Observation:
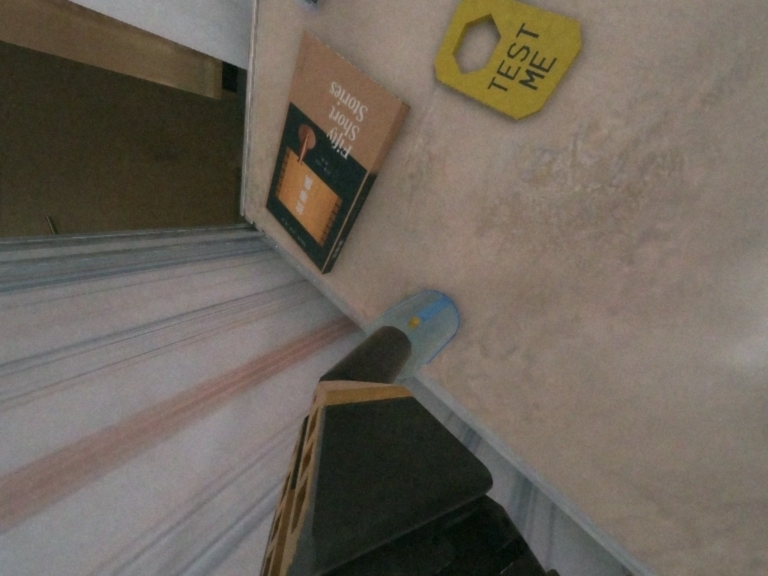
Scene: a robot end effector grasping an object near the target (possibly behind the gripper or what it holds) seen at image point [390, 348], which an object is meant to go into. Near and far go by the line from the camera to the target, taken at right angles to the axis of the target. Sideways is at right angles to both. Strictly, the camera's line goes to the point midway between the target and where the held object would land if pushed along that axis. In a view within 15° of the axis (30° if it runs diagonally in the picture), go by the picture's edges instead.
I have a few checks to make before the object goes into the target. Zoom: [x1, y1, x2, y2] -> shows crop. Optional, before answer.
[340, 270, 500, 430]
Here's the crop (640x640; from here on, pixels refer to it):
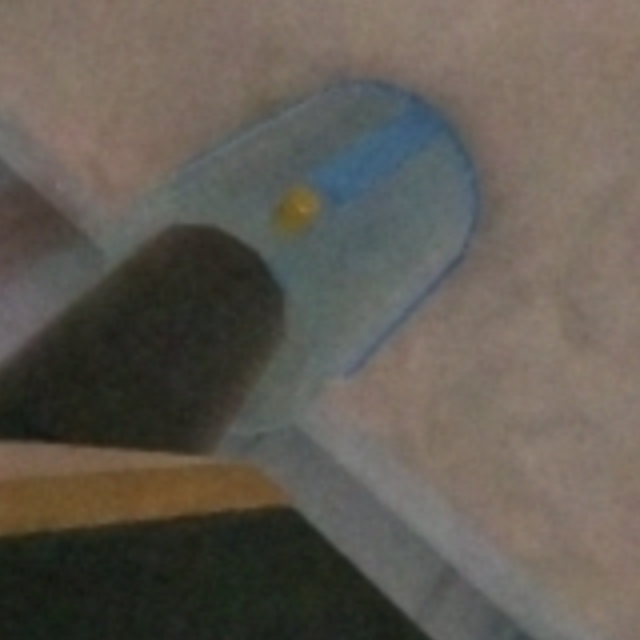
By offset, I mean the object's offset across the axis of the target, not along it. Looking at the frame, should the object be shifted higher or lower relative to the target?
Lower
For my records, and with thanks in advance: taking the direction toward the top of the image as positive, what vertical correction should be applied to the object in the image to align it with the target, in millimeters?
-1 mm
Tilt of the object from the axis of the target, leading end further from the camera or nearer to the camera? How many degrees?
Further, 14°
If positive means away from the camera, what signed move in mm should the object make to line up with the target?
+7 mm
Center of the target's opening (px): [202, 314]
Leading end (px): [202, 306]
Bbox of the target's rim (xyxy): [112, 203, 305, 424]
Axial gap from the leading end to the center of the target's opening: 5 mm
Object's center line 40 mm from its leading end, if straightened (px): [54, 417]
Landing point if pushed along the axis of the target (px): [218, 294]
